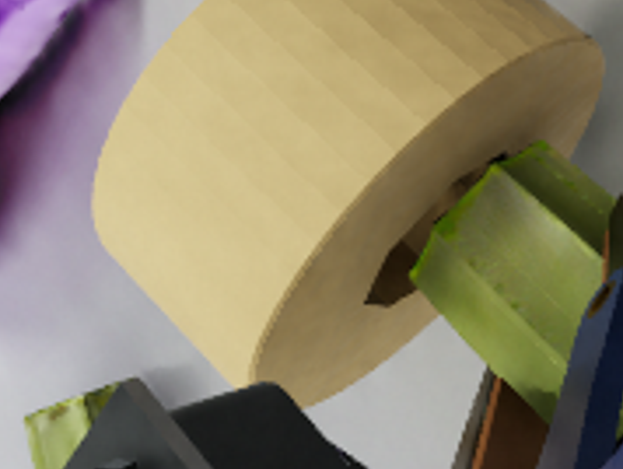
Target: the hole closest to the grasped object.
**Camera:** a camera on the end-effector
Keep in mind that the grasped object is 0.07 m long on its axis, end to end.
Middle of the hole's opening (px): [444, 234]
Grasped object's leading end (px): [480, 213]
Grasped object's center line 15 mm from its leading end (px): [533, 264]
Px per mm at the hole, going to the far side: 1.3
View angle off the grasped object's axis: 72.2°
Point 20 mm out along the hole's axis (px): [515, 300]
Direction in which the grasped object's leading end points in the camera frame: [-0.70, -0.64, 0.32]
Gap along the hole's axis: 3.6 mm
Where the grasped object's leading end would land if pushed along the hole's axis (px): [467, 202]

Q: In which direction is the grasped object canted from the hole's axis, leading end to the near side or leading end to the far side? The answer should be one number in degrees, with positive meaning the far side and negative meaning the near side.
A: 2.6

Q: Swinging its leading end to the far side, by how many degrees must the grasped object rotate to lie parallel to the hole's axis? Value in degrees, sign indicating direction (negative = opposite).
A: -2.6

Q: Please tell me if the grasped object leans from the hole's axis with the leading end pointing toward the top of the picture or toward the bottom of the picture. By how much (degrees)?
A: 1.4° up

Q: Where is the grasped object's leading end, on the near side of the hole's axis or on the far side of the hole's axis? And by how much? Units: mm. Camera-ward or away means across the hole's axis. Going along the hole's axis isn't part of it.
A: Hard to tell from this view: somewhere between 12.0 mm to the near side and 1.0 mm to the near side. I'd look again from closer, or from another side.
